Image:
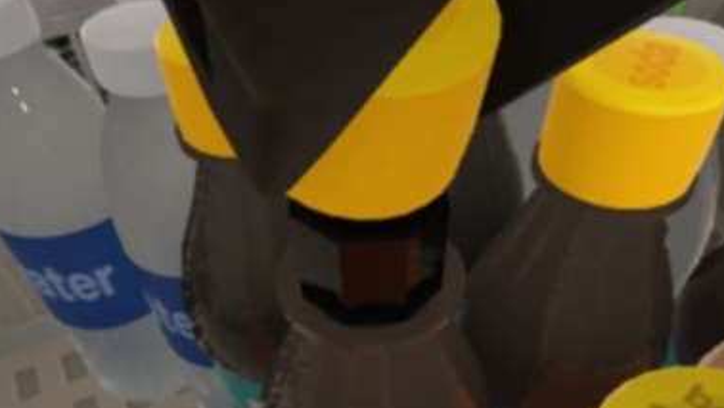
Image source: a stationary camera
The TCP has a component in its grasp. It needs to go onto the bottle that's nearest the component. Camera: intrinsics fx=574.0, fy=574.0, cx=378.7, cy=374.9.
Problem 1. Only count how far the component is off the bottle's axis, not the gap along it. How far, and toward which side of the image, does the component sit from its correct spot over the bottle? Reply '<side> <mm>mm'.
left 0.9mm
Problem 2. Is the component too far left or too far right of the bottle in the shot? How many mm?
Left, 0.9 mm
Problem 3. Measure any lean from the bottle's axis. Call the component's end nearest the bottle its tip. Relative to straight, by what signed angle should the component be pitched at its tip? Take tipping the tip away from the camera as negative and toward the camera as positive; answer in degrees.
+13.5°
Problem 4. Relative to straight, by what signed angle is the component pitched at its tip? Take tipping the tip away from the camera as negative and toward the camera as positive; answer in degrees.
-13.5°
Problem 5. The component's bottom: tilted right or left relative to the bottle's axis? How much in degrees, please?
7.0 degrees left
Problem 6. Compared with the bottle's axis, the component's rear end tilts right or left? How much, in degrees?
7.0 degrees right
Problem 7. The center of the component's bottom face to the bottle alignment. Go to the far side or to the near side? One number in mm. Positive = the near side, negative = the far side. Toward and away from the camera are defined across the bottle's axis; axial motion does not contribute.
3.2
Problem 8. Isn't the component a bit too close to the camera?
No
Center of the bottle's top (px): [367, 191]
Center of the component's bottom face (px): [357, 135]
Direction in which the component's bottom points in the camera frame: [-0.12, 0.40, 0.91]
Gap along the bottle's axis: 6.3 mm
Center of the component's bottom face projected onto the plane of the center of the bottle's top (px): [359, 177]
